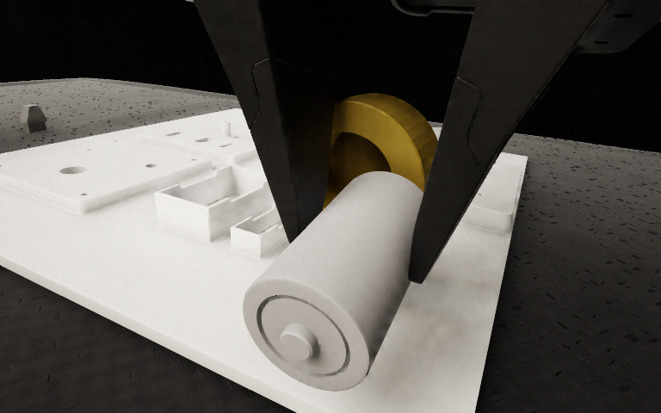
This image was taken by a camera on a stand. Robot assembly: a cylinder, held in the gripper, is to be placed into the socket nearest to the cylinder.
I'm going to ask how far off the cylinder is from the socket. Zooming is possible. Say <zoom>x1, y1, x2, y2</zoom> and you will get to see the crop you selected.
<zoom>200, 63, 550, 413</zoom>
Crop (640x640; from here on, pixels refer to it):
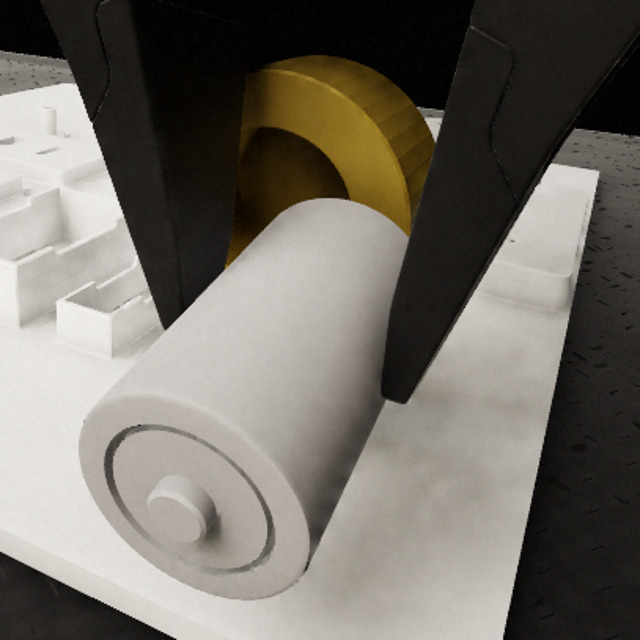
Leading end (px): [341, 278]
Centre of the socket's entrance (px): [269, 214]
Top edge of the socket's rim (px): [270, 126]
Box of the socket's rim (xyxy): [193, 126, 352, 297]
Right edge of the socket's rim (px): [353, 227]
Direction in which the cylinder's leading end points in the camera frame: [0.43, -0.46, 0.78]
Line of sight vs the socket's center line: 30°
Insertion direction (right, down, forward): [0.45, -0.33, 0.83]
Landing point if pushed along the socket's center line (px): [348, 271]
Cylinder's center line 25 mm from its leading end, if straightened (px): [288, 333]
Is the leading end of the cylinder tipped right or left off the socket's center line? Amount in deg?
1° left
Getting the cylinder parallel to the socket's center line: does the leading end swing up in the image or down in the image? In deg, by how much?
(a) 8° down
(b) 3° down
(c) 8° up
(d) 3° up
a
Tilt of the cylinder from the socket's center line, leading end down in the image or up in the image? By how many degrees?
8° up
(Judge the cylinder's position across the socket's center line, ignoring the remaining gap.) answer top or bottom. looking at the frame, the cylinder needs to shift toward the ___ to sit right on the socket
top
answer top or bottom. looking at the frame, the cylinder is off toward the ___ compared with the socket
bottom
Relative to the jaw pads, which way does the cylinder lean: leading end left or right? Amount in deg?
1° left
